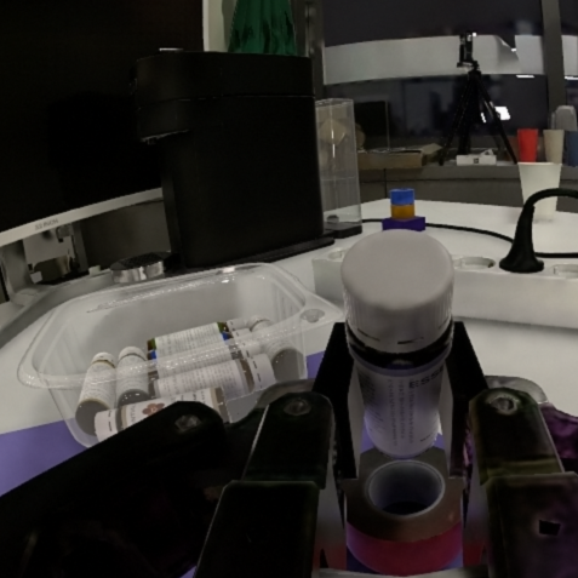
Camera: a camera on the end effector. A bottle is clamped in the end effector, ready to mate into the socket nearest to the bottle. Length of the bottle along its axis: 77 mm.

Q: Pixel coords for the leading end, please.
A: [402, 429]
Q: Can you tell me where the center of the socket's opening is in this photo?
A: [405, 486]
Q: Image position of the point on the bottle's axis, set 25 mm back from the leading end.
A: [401, 395]
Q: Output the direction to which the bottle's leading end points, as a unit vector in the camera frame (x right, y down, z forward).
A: [0.03, 0.69, 0.72]
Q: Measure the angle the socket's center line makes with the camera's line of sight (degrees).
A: 42
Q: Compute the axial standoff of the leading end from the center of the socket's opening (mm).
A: 27
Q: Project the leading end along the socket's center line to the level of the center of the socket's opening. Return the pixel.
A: [405, 482]
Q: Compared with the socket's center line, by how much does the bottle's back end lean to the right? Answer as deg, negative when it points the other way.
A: 0
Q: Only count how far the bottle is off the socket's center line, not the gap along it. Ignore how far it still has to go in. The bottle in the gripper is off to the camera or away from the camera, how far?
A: Away from the camera, 2 mm.
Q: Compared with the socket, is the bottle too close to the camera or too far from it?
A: Too far
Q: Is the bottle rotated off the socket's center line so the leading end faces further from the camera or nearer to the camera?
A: Further
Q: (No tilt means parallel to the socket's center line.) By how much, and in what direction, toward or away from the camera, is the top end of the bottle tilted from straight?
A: 28° toward the camera
